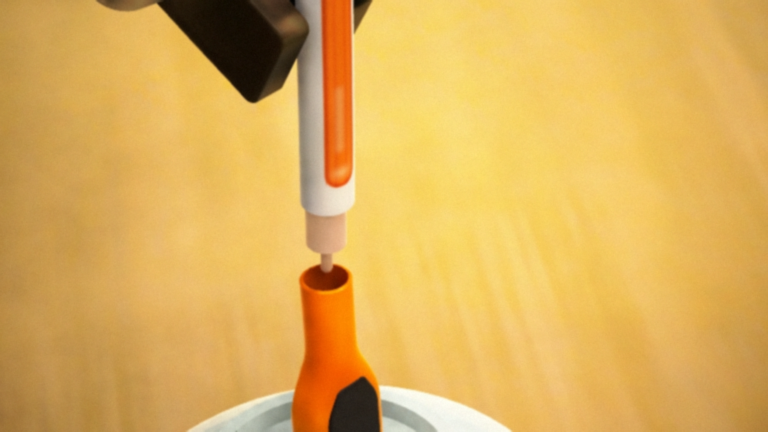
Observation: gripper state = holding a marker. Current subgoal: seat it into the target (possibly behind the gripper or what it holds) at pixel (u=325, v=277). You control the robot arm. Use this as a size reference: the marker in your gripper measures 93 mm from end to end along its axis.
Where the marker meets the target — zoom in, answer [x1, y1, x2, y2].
[210, 90, 420, 300]
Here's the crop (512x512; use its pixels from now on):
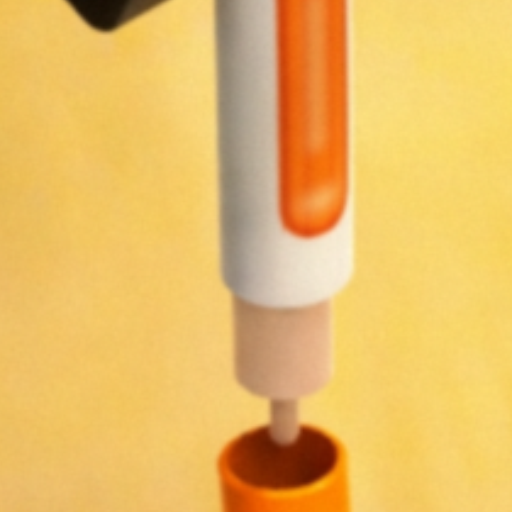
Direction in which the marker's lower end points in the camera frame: [0.00, 0.80, 0.60]

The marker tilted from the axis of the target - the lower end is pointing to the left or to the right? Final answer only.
Left
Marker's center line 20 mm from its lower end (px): (280, 239)
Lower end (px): (284, 442)
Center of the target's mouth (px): (282, 457)

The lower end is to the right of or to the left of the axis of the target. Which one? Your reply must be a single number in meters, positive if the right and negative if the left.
0.000

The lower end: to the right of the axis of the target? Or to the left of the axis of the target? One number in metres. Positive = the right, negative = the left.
0.000

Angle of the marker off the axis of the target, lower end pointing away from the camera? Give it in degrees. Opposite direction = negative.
3

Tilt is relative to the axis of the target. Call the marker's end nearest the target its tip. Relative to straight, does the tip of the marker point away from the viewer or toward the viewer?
away
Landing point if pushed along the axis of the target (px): (285, 456)
